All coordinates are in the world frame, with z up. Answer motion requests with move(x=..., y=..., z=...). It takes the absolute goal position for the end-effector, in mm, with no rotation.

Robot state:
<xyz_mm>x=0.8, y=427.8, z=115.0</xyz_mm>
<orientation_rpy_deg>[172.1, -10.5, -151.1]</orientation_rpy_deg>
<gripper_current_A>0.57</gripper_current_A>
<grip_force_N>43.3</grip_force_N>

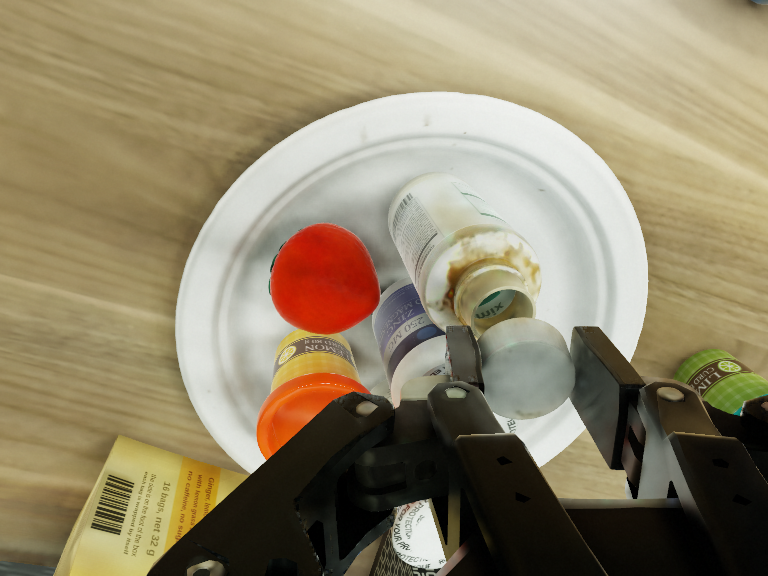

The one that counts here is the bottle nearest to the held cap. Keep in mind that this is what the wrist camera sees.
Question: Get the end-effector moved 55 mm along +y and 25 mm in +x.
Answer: move(x=25.8, y=482.8, z=115.0)
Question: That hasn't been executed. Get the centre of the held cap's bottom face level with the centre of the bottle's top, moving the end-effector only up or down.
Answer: move(x=0.8, y=427.8, z=94.2)
